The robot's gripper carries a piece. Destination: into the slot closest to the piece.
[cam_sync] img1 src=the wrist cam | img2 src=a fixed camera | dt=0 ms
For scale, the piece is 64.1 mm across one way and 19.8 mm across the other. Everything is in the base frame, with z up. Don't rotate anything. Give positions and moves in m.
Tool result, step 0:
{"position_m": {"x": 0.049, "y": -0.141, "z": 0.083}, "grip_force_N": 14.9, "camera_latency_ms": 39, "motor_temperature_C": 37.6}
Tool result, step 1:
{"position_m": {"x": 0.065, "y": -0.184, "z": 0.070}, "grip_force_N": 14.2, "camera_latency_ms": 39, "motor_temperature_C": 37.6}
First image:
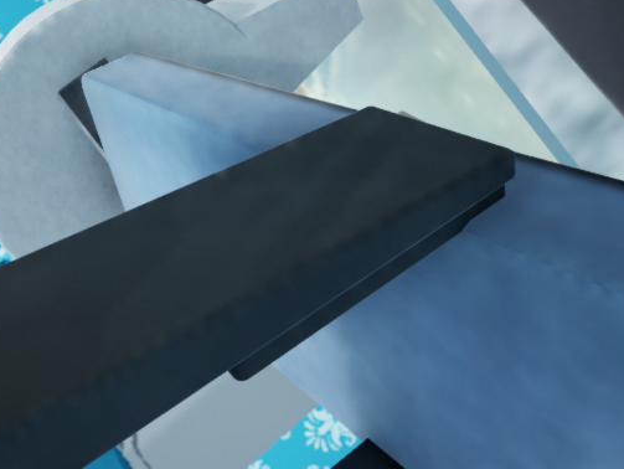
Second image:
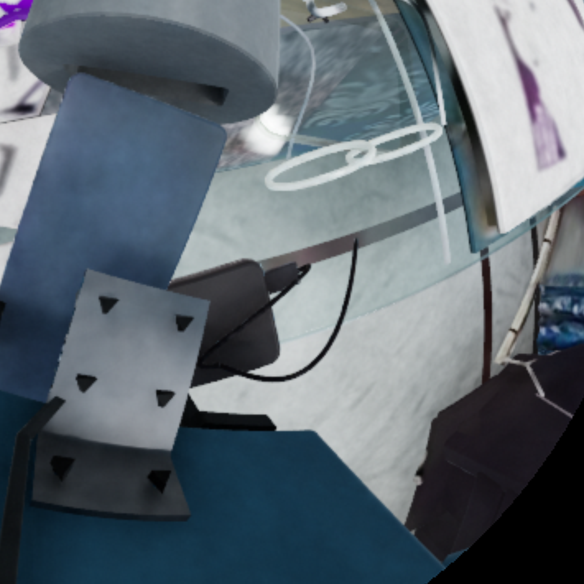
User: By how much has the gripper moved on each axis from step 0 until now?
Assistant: {"x": 0.016, "y": -0.043, "z": -0.013}
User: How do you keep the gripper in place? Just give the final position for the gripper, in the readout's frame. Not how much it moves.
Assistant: {"x": 0.065, "y": -0.184, "z": 0.070}
